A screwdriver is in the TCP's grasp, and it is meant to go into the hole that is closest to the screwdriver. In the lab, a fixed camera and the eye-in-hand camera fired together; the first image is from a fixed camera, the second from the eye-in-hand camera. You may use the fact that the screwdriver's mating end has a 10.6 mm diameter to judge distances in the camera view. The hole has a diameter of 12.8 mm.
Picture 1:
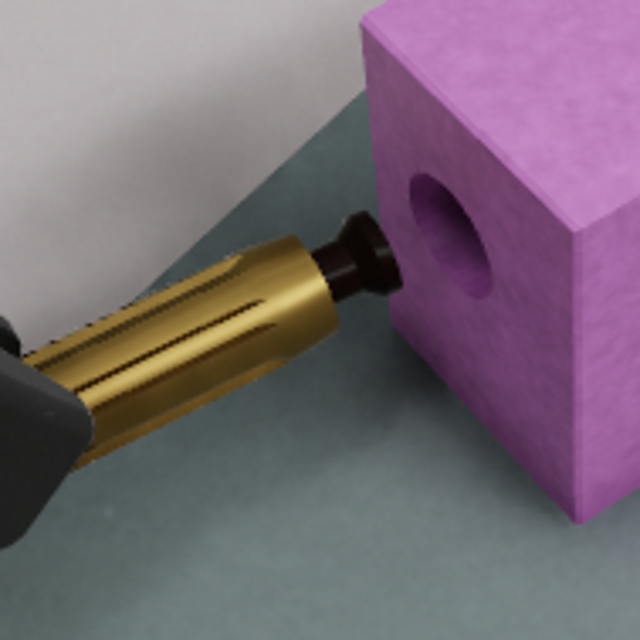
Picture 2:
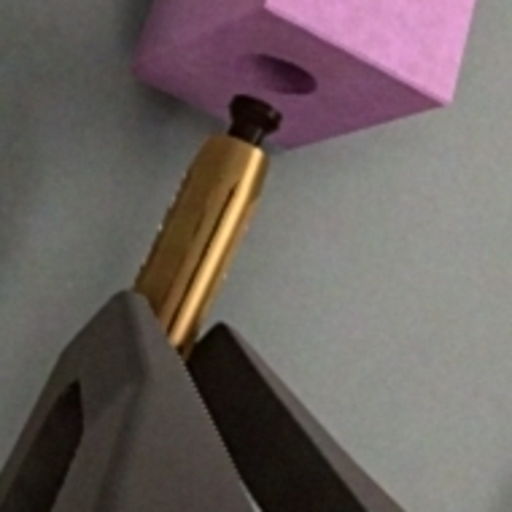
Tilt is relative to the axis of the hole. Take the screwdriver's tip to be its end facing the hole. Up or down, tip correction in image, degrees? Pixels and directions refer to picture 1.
Up 4°

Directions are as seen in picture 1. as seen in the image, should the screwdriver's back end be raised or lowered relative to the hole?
it should be lowered.

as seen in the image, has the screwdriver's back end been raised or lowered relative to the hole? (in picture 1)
it's been raised.

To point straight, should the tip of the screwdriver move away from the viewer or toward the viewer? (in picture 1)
away

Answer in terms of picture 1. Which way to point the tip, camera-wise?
Away from the camera.

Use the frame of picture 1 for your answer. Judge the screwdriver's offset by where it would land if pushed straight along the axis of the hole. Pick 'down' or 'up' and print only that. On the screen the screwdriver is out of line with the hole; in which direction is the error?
up
